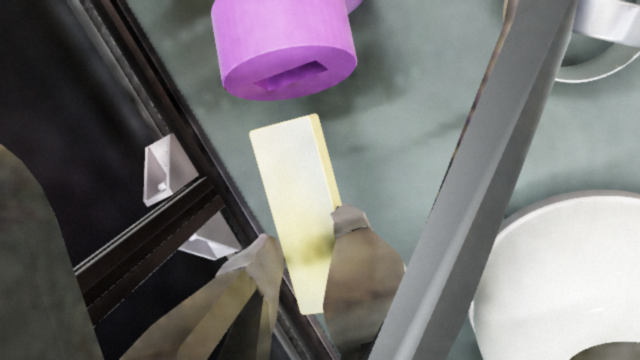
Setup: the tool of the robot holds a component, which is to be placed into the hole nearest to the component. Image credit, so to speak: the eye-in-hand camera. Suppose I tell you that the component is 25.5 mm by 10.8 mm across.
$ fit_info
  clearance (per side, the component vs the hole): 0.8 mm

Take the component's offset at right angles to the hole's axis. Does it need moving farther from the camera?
No.
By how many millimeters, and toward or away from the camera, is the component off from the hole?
2.0 mm away from the camera.
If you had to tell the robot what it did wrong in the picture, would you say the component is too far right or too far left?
I'd say it's too far left.
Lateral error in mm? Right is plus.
-6.1 mm
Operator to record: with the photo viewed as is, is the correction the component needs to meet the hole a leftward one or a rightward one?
Rightward
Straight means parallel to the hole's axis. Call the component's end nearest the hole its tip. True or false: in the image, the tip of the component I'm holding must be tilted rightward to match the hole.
True
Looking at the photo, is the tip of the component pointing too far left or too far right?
It's pointing too far left.
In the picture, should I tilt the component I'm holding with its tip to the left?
No
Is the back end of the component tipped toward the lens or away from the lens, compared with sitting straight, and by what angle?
Away from the lens, 17°
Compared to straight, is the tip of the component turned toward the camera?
Yes
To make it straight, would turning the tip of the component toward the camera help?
No
